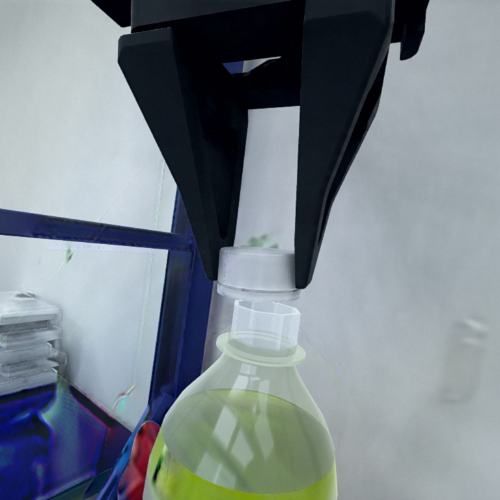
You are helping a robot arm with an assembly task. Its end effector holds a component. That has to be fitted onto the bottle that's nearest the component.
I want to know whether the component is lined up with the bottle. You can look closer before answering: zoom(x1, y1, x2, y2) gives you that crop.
zoom(150, 180, 310, 340)
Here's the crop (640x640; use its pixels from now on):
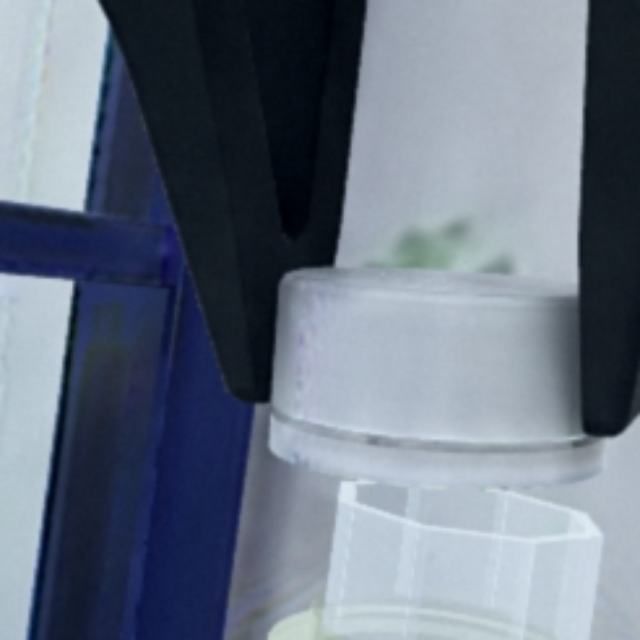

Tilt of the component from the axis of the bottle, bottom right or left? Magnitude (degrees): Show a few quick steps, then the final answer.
Bottom at (436, 451)
10 mm back along its center line: (443, 343)
If it were straight, that would be at (451, 344)
The difference has a component of 8.0 px left
At about 10.86 px/mm, that's 8.0 / 10.86 = 0.7 mm
Its top leans asin(0.7 / 10) = 4° that way, so its bottom points right
Answer: 4 degrees right

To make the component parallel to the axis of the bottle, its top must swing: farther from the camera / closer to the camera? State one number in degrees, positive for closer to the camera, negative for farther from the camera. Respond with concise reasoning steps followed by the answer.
If it were straight, the component would be seen about 82° from end-on
It's seen about 79° from end-on
Its top leans 82 - 79 = 3° closer to the camera, so its bottom points farther from the camera
Answer: -3

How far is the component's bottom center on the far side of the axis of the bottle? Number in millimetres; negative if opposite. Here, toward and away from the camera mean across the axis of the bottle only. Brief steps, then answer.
Bottom at (436, 451), bottle at (466, 507)
Gap along the axis ≈ 4.0 mm
Pushed straight on, it lands at (431, 493)
Its miss has a component of 8.2 px farther from the camera
Scale that way ≈ 1.99 px/mm
Offset = 8.2 / 1.99 = 4.1 mm
Answer: 4.1
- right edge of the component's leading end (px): (604, 462)
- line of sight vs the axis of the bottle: 80 degrees
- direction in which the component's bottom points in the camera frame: [-0.06, 1.00, 0.07]
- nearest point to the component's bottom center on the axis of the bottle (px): (472, 462)
